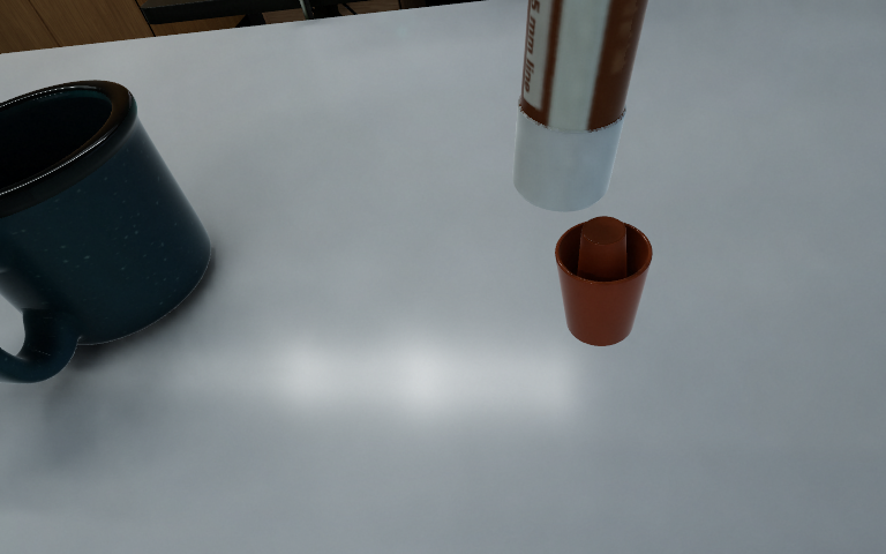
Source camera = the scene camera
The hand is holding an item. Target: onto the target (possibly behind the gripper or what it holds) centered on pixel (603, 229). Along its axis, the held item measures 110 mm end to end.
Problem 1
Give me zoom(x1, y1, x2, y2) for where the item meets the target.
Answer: zoom(480, 10, 740, 270)
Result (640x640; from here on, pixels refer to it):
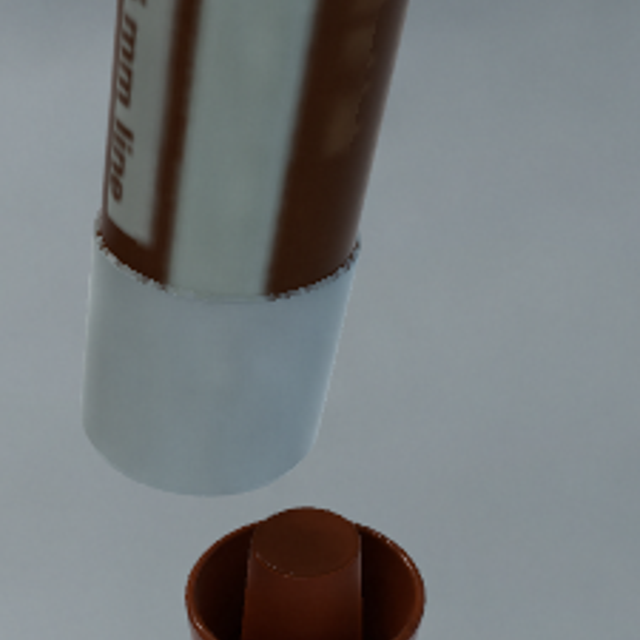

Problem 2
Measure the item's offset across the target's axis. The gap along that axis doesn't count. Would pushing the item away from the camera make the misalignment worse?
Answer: Yes

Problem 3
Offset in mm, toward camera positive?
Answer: -2 mm
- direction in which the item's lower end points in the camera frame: [0.03, 0.68, 0.73]
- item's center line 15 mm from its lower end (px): (222, 250)
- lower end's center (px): (196, 426)
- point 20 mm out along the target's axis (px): (314, 324)
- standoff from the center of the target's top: 10 mm
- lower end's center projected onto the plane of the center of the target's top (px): (199, 524)
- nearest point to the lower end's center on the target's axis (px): (309, 440)
